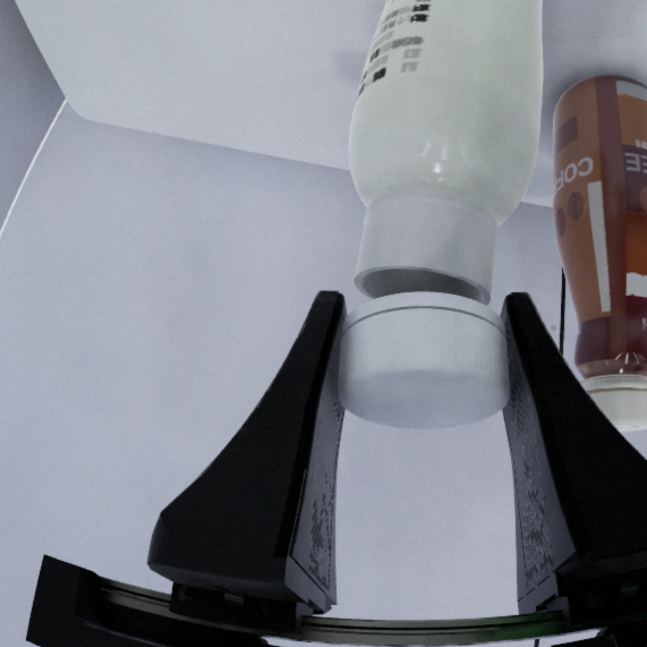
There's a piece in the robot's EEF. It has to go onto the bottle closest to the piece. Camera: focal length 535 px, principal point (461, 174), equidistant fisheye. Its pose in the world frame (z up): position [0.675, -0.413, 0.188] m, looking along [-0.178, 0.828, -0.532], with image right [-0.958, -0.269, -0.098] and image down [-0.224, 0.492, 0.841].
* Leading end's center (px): (423, 337)
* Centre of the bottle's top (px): (422, 292)
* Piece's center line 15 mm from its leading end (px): (424, 394)
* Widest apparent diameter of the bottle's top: 138 px
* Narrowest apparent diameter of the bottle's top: 46 px
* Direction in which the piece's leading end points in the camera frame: [-0.04, -0.69, 0.73]
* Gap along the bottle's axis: 0.0106 m
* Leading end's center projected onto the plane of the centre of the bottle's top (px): (428, 295)
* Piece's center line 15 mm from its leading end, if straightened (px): (415, 398)
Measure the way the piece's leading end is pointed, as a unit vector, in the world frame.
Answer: [0.07, 0.27, -0.96]
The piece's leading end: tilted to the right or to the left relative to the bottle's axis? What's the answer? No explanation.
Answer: Left
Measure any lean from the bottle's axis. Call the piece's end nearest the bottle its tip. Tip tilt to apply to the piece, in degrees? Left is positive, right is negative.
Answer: -6°
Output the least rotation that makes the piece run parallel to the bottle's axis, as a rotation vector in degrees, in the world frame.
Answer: [-16, 4, 0]
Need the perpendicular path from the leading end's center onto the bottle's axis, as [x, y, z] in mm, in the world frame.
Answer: [2.0, -1.3, 0.0]
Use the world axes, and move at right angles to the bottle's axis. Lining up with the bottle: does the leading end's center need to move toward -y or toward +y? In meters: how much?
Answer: -y, 0.0013 m
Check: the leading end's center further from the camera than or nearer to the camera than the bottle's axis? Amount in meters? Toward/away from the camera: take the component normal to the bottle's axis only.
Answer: Further, 0.0016 m
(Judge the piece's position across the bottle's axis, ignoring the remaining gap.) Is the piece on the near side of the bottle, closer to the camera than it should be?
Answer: No
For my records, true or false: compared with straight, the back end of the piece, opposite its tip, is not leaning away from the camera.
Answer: True
